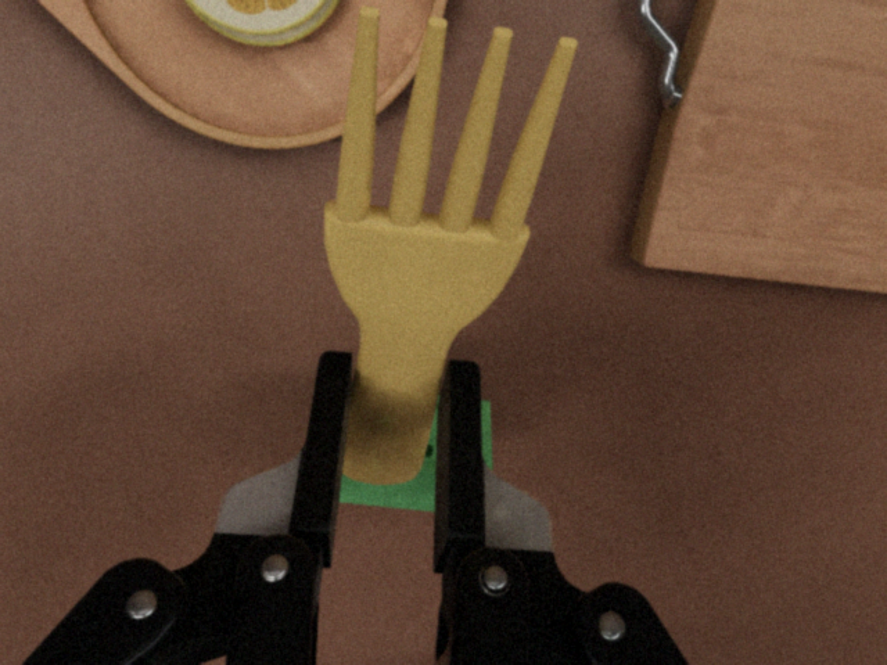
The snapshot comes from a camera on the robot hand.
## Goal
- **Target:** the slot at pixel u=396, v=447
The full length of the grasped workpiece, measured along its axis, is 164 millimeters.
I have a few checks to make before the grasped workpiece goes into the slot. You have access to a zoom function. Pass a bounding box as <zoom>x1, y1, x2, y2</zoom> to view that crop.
<zoom>210, 300, 530, 620</zoom>
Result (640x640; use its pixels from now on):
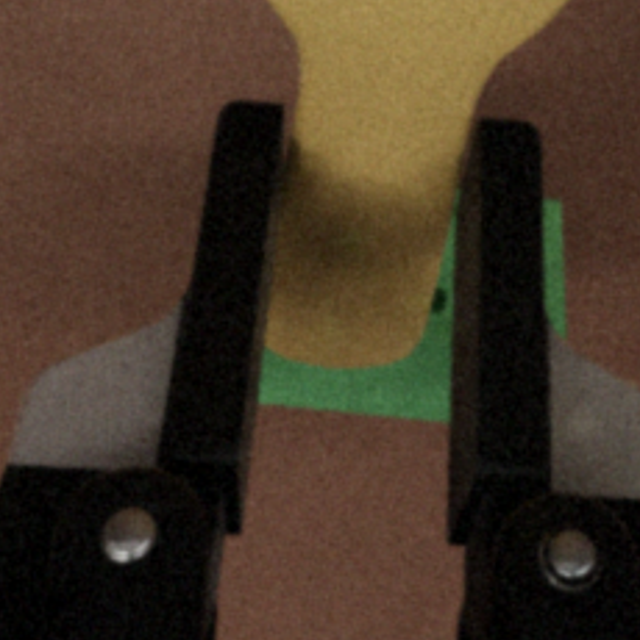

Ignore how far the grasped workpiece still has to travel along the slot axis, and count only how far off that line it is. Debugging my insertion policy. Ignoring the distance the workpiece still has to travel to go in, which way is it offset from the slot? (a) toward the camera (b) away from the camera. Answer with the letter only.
a

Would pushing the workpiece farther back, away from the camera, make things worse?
No

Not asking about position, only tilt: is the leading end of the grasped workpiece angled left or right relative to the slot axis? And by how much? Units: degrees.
Right, 1°

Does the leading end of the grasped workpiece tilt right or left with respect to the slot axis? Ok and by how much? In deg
Right, 1°

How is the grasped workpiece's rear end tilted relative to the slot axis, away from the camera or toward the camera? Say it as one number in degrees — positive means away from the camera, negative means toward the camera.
-11

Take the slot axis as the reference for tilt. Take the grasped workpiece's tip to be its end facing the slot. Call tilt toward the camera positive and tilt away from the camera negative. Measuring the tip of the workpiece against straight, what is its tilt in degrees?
-11°
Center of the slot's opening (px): (373, 293)
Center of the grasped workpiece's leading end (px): (334, 358)
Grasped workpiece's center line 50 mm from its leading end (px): (357, 255)
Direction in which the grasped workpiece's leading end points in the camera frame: [-0.15, 0.46, 0.88]
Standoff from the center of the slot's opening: 2.2 mm
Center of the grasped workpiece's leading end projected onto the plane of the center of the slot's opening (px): (332, 364)
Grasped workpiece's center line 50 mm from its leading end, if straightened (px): (388, 191)
